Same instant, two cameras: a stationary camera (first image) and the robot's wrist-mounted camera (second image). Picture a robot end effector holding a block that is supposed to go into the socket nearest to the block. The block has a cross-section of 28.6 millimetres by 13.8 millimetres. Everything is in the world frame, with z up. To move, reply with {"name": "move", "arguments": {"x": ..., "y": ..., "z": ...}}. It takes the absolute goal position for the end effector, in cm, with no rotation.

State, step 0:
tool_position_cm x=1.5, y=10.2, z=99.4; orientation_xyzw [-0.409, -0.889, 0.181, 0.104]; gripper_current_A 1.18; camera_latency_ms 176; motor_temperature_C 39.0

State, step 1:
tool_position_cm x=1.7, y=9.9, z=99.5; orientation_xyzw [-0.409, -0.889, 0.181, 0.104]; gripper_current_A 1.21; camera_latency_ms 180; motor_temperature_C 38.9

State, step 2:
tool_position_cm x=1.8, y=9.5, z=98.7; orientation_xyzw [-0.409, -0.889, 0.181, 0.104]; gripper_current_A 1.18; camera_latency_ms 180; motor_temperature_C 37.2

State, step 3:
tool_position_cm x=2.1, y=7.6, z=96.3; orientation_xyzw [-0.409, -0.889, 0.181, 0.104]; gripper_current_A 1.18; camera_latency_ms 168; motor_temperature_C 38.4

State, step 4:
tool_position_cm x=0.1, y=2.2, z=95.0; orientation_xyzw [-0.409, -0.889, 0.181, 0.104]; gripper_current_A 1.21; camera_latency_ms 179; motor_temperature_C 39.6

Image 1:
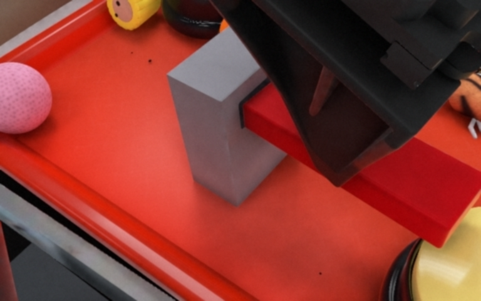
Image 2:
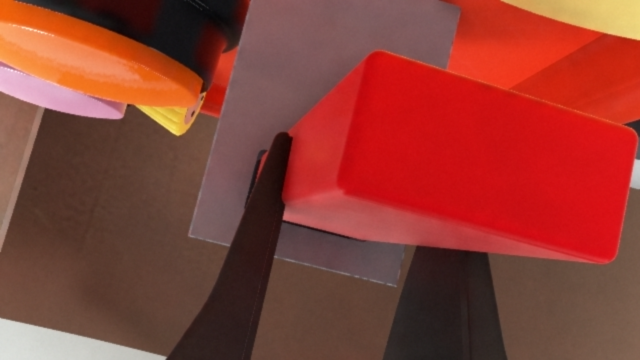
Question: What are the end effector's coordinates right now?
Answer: x=0.1, y=2.2, z=95.0
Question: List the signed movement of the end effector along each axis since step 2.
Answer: x=-1.7, y=-7.3, z=-3.7
